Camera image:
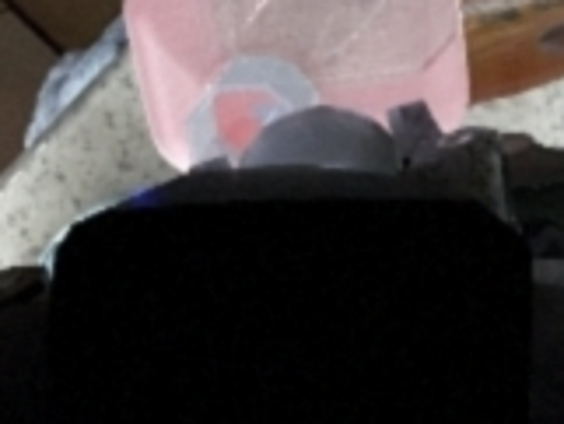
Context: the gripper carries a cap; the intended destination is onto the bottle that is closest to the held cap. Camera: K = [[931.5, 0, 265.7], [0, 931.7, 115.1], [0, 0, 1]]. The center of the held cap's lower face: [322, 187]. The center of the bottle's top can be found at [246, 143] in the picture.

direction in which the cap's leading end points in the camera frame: [0.01, -0.34, 0.94]
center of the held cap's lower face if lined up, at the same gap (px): [230, 175]
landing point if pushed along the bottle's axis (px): [331, 153]
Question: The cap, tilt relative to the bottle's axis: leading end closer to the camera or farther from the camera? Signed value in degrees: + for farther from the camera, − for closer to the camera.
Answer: 3
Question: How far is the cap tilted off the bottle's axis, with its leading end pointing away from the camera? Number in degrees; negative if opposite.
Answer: 3
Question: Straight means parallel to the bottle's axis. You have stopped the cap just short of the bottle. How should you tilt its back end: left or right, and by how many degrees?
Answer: Left, 8°
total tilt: 9 deg
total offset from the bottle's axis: 18 mm
